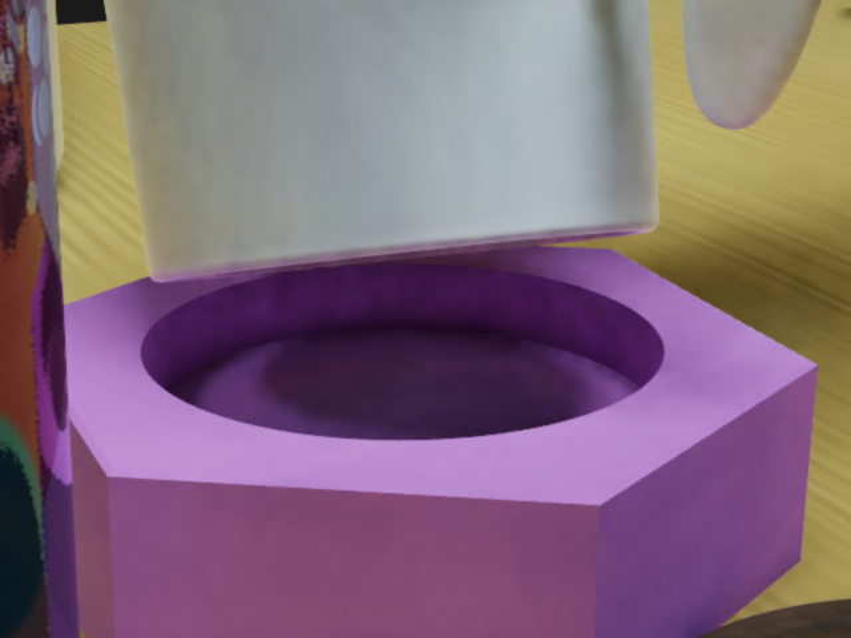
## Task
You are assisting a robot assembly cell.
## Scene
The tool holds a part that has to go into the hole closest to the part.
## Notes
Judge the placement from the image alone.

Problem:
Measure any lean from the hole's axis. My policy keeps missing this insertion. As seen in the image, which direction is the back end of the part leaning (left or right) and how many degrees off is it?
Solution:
Left, 6 degrees

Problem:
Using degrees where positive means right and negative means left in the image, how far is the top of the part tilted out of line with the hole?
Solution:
-6°

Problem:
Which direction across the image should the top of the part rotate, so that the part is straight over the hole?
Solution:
Right

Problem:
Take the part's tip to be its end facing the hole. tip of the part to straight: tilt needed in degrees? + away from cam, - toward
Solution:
+18°

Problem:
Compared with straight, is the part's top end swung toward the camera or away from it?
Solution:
The top end is swung away from the camera.
